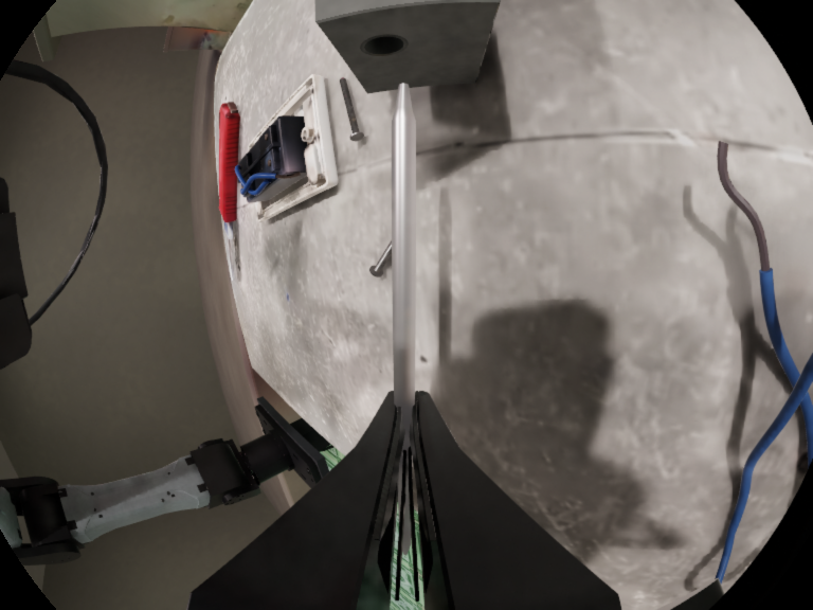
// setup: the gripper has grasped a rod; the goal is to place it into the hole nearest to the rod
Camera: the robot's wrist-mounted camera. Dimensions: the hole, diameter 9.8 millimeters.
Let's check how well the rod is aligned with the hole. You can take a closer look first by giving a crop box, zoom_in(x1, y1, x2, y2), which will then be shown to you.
zoom_in(270, 0, 460, 190)
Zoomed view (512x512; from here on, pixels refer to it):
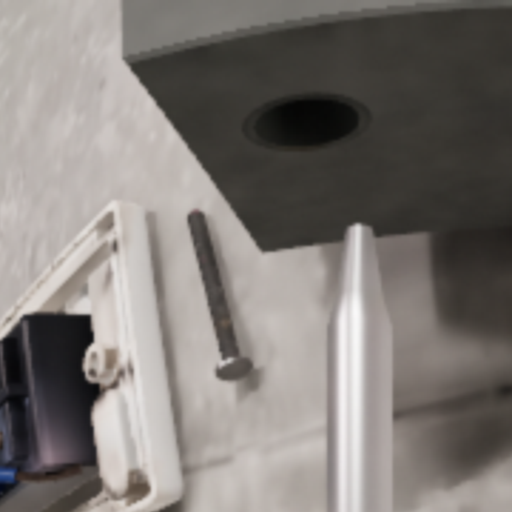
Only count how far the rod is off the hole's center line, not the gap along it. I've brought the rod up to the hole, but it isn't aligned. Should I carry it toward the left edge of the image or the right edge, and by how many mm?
The left edge, 4 mm
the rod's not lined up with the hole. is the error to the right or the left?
to the right
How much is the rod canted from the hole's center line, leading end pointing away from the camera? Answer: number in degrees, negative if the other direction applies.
2
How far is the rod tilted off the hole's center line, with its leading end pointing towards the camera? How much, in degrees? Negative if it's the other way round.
-2
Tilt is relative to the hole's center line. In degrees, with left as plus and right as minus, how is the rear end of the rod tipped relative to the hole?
+5°
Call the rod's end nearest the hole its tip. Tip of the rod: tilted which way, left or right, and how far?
5° to the right
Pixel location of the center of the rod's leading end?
(359,229)
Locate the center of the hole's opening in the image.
(307,123)
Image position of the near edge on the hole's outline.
(303,99)
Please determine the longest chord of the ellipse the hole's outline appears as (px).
106 px
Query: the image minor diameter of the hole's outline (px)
47 px
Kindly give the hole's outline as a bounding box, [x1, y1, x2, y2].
[254, 98, 359, 146]
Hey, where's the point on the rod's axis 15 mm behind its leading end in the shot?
(359,379)
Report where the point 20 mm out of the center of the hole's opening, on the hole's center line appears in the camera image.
(326,309)
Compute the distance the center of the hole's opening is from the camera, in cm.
8.9 cm
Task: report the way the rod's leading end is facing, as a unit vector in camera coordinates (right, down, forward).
[0.00, -0.97, -0.26]
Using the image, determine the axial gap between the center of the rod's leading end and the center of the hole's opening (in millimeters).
12 mm
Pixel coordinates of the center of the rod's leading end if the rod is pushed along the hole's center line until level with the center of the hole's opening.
(347,120)
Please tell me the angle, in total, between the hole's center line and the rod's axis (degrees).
6 degrees
